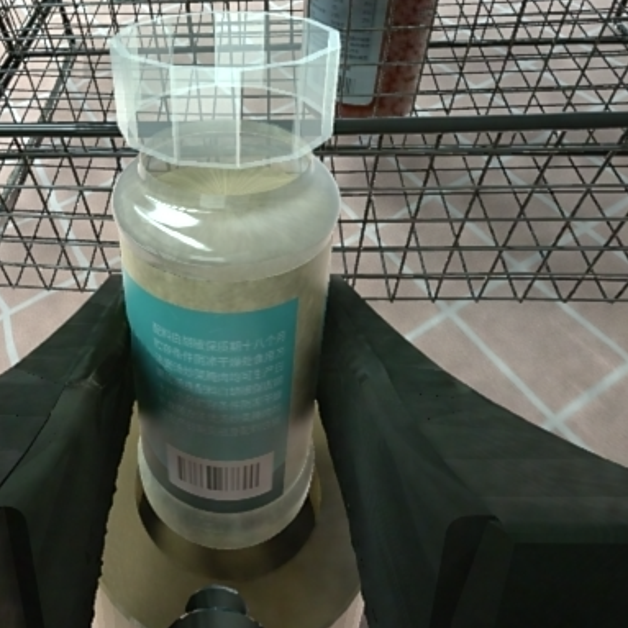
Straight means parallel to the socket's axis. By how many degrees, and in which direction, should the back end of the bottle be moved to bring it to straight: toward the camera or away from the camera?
3°, away from the camera

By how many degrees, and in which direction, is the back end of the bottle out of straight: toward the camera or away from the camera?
3°, toward the camera

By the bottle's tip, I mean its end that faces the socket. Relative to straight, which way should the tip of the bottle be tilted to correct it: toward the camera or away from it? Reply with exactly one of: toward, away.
toward
